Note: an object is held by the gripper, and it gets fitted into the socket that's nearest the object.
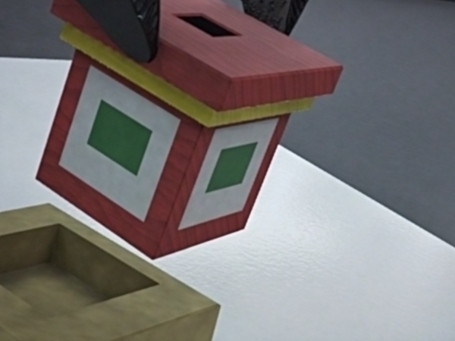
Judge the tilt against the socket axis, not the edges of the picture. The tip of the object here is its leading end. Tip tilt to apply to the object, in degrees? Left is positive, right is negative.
-5.7°
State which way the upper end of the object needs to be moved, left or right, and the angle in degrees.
Left, 5.7 degrees
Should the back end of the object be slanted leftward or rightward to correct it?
It should be slanted leftward.
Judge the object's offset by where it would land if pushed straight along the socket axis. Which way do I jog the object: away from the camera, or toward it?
away
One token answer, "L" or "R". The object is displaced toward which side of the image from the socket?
R
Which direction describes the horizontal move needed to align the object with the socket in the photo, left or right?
Left
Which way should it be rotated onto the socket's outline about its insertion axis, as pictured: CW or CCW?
CW
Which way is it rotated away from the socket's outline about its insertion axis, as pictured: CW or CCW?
CCW
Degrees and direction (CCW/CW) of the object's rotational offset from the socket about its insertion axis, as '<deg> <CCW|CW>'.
4.4 CCW
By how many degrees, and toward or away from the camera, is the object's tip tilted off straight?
3.5 degrees, away from the camera.
